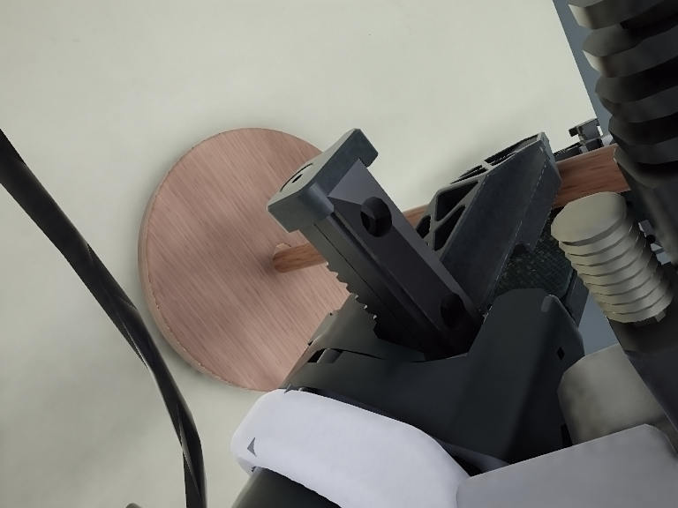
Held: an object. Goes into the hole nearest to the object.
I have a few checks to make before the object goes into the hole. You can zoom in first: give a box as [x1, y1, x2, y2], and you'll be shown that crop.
[220, 220, 320, 320]
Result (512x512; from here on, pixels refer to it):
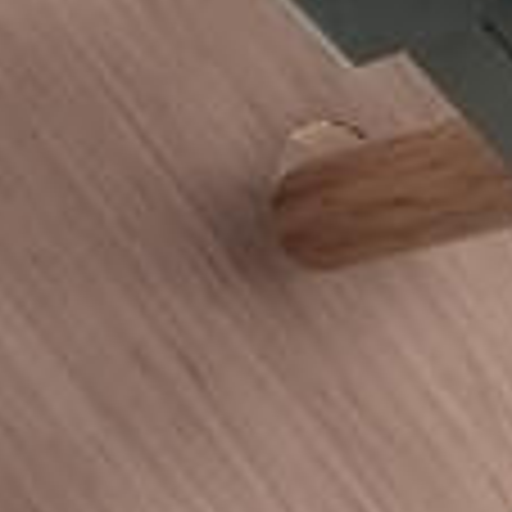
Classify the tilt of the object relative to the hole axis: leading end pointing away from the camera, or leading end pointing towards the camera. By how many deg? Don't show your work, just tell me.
away, 1°
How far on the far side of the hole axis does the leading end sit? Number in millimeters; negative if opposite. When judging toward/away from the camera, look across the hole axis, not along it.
-8.2
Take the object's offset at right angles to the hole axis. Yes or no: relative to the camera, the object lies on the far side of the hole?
No
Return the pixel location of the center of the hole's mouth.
(332, 178)
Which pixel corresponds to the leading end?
(319, 217)
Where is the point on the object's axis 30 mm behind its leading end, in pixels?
(482, 172)
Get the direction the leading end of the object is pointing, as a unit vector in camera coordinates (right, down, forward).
[-0.60, 0.15, 0.79]
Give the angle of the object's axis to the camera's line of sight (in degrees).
31°
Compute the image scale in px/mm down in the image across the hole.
9.3
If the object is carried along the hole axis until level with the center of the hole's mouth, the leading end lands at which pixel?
(278, 228)
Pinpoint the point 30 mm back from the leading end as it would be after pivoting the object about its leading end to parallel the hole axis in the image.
(487, 168)
